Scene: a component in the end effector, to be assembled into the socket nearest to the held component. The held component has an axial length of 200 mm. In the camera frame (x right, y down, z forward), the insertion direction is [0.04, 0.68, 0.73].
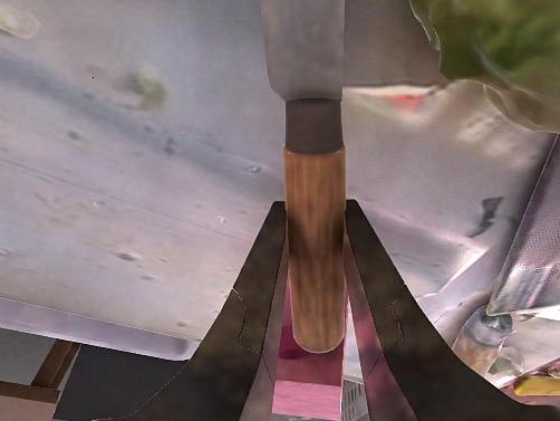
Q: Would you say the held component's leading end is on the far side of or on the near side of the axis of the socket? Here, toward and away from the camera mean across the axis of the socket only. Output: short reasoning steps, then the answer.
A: Leading end at (318, 340), socket at (292, 341)
Gap along the axis ≈ 2.5 mm
Pushed straight in, it lands at (319, 343)
Its miss has a component of 4.7 px to the near side
Scale that way ≈ 2.07 px/mm
Offset = 4.7 / 2.07 = 2.3 mm
Final answer: Near side
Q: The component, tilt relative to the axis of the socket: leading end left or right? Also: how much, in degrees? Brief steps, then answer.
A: Leading end at (318, 340)
50 mm back along its center line: (316, 261)
If it were straight, that would be at (314, 267)
The difference has a component of 2.8 px right
At about 2.91 px/mm, that's 2.8 / 2.91 = 1.0 mm
Its rear end leans asin(1.0 / 50) = 1° that way, so its leading end points left
Final answer: 1° left
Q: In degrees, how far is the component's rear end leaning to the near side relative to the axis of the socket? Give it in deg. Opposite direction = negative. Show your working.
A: Leading end at (318, 340)
50 mm back along its center line: (316, 261)
If it were straight, that would be at (314, 267)
The difference has a component of 5.3 px to the far side
At about 2.26 px/mm, that's 5.3 / 2.26 = 2.3 mm
Its rear end leans asin(2.3 / 50) = 3° that way, so its leading end points to the near side
Final answer: -3
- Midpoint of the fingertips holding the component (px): (309, 209)
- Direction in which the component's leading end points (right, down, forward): [0.02, 0.72, 0.70]
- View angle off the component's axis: 32°
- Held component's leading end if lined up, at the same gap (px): (291, 339)
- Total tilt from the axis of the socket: 3°
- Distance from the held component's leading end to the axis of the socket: 11.8 mm
